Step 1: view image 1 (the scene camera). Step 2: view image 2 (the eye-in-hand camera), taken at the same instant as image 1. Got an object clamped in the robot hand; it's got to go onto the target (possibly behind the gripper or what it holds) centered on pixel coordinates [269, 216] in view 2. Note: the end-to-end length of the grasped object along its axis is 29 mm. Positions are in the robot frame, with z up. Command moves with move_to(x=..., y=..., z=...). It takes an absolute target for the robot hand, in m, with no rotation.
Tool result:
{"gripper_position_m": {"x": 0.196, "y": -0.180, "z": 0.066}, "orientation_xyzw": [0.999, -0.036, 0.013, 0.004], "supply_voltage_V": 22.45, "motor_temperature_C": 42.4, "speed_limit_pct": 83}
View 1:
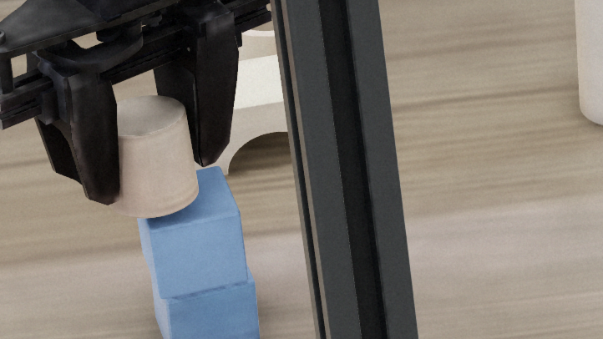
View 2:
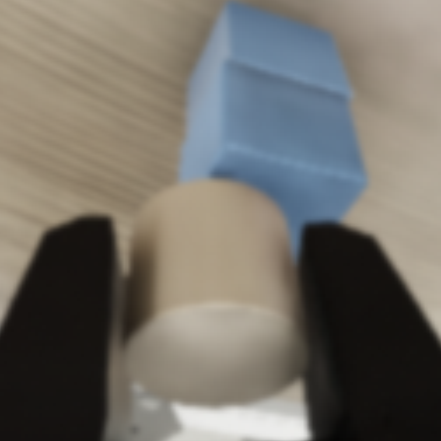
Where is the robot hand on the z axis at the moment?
0.066
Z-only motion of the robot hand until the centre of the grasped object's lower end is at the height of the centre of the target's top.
move_to(x=0.196, y=-0.180, z=0.061)
